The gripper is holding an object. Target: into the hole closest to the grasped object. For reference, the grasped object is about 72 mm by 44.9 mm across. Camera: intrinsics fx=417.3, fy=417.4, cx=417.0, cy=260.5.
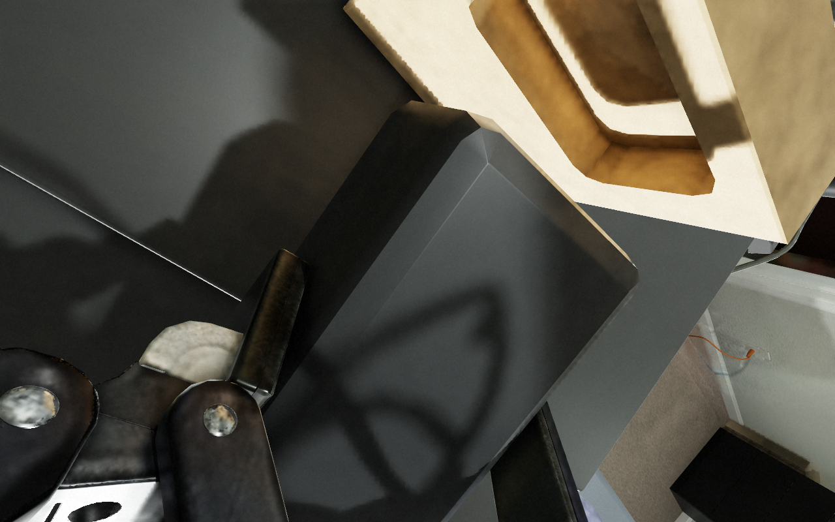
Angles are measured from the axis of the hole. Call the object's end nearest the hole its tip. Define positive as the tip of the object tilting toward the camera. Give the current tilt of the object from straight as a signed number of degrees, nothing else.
10
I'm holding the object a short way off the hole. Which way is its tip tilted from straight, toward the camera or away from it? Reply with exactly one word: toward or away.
toward
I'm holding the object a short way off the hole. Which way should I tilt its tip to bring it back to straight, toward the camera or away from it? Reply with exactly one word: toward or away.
away
